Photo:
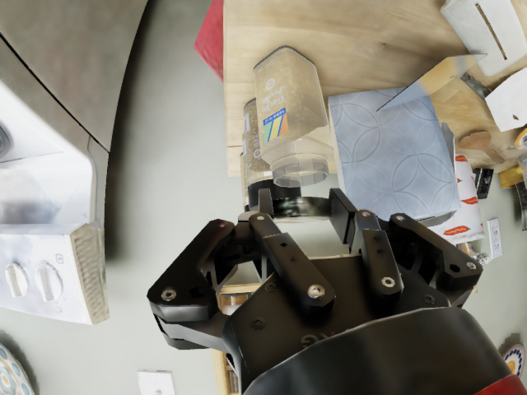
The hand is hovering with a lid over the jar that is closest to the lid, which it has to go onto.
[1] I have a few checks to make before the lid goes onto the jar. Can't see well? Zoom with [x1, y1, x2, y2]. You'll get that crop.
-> [250, 130, 370, 250]
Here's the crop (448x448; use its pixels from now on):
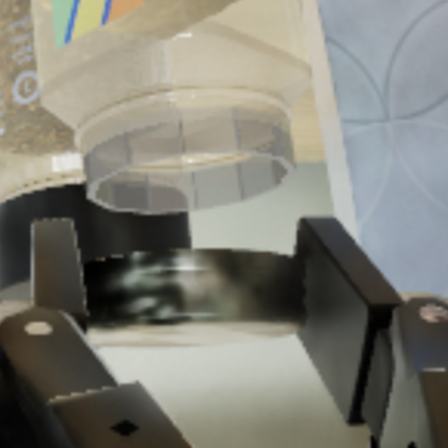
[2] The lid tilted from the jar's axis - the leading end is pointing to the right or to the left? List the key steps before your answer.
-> Leading end at (183, 272)
10 mm back along its center line: (186, 327)
If it were straight, that would be at (189, 327)
The difference has a component of 3.4 px to the left
At about 5.61 px/mm, that's 3.4 / 5.61 = 0.6 mm
Its back end leans asin(0.6 / 10) = 3° that way, so its leading end points to the right
Final answer: right
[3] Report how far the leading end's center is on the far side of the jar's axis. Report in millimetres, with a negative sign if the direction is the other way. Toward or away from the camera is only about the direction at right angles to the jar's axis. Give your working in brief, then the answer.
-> Leading end at (183, 272), jar at (190, 184)
Gap along the axis ≈ 15.4 mm
Pushed straight on, it lands at (174, 190)
Its miss has a component of 4.1 px further from the camera
Scale that way ≈ 1.51 px/mm
Offset = 4.1 / 1.51 = 2.7 mm
Final answer: 2.7
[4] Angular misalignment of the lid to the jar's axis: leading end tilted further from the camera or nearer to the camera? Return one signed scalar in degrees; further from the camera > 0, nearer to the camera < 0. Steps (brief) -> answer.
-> If it were straight, the lid would be seen about 79° from end-on
It's seen about 80° from end-on
Its back end leans 80 - 79 = 1° further from the camera, so its leading end points nearer to the camera
Final answer: -1
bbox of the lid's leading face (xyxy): [61, 248, 305, 291]
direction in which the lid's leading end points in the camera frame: [-0.02, -0.98, 0.20]
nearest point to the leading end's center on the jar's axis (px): (200, 267)
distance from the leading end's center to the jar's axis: 4.1 mm
